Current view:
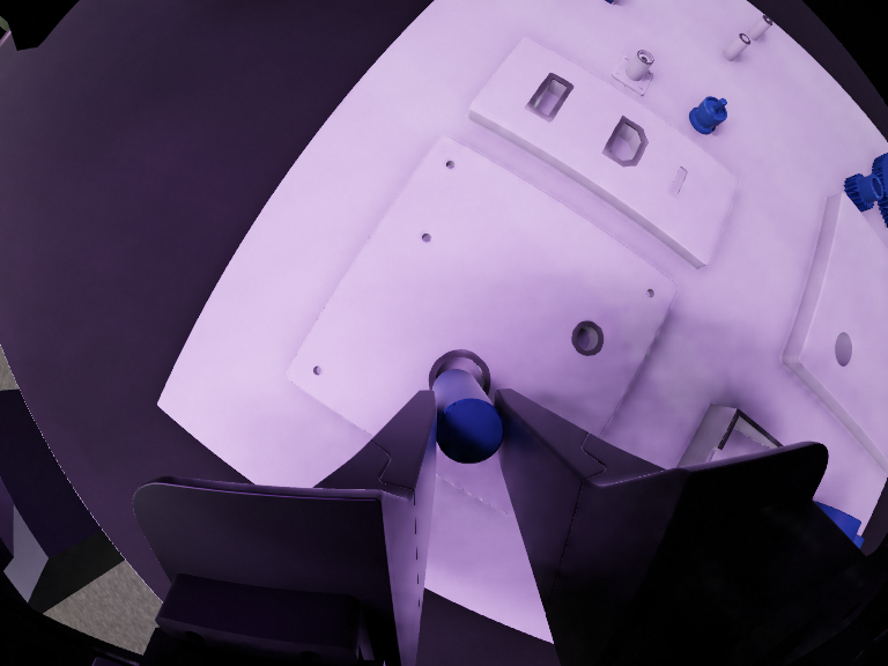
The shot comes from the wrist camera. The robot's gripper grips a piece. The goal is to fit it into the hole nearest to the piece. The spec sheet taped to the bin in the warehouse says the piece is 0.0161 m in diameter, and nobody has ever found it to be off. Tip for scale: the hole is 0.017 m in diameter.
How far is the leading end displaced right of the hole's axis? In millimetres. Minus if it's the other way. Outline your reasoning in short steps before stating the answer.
Leading end at [455, 391], hole at [459, 381]
Gap along the axis ≈ 2.4 mm
Pushed straight in, it lands at [455, 391]
Its miss has a component of 4.6 px left
Scale that way ≈ 2.87 px/mm
Offset = 4.6 / 2.87 = 1.6 mm
Answer: -1.6
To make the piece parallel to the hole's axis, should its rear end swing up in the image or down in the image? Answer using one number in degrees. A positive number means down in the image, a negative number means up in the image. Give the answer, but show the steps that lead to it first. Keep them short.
Leading end at [455, 391]
30 mm back along its center line: [463, 412]
If it were straight, that would be at [459, 402]
The difference has a component of 10.1 px down in the image
At about 3.6 px/mm, that's 10.1 / 3.6 = 2.8 mm
Its rear end leans asin(2.8 / 30) = 5° that way, so its leading end points up in the image
Answer: -5
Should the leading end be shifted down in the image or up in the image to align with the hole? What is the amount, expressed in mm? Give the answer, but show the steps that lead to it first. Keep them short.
Leading end at [455, 391], hole at [459, 381]
Gap along the axis ≈ 2.4 mm
Pushed straight in, it lands at [455, 391]
Its miss has a component of 9.4 px down in the image
Scale that way ≈ 2.85 px/mm
Offset = 9.4 / 2.85 = 3.3 mm
Answer: Up, 3.3 mm
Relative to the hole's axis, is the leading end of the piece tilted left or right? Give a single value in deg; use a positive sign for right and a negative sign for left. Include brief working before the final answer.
Leading end at [455, 391]
30 mm back along its center line: [463, 412]
If it were straight, that would be at [459, 402]
The difference has a component of 3.9 px right
At about 3.65 px/mm, that's 3.9 / 3.65 = 1.1 mm
Its rear end leans asin(1.1 / 30) = 2° that way, so its leading end points left
Answer: -2
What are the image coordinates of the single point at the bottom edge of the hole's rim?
[459, 406]
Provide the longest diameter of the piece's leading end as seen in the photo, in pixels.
47 px
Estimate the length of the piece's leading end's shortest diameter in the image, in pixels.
45 px
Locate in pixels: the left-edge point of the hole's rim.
[435, 381]
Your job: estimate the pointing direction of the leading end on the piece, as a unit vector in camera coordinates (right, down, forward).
[-0.05, -0.05, 1.00]
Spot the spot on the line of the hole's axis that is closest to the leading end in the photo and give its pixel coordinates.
[460, 382]
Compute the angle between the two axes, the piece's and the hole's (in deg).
6 degrees
